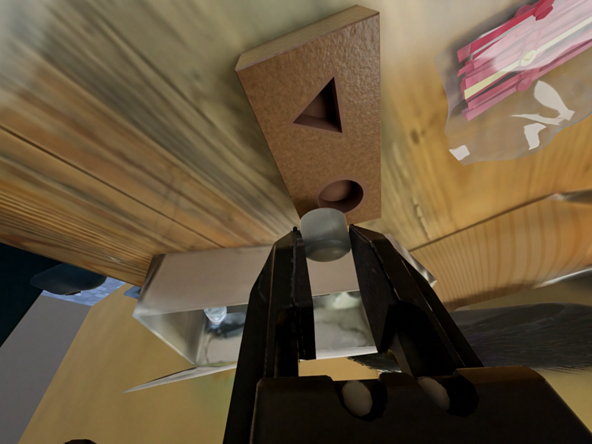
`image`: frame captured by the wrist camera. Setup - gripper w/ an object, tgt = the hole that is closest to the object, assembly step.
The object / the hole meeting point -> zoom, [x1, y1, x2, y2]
[250, 140, 400, 290]
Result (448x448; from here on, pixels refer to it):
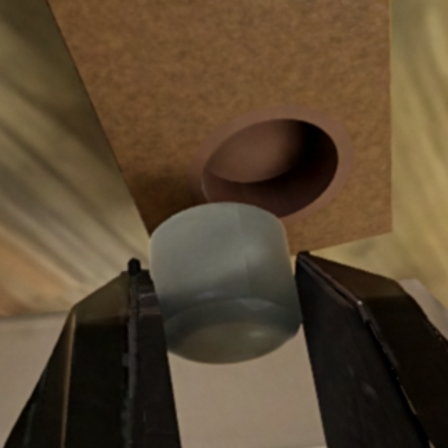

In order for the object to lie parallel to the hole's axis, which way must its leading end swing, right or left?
left

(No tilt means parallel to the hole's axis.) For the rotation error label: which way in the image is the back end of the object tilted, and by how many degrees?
Left, 4.2°

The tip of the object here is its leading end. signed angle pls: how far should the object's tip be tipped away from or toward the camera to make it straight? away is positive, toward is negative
+7.7°

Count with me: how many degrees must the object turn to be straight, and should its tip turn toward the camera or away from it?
7.7 degrees, away from the camera.
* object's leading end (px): (216, 241)
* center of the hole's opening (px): (269, 173)
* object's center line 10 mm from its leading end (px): (223, 296)
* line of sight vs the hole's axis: 44.4 degrees
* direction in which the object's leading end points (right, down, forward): [-0.04, -0.84, 0.55]
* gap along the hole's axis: 13.2 mm
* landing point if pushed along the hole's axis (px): (204, 185)
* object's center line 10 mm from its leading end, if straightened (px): (226, 290)
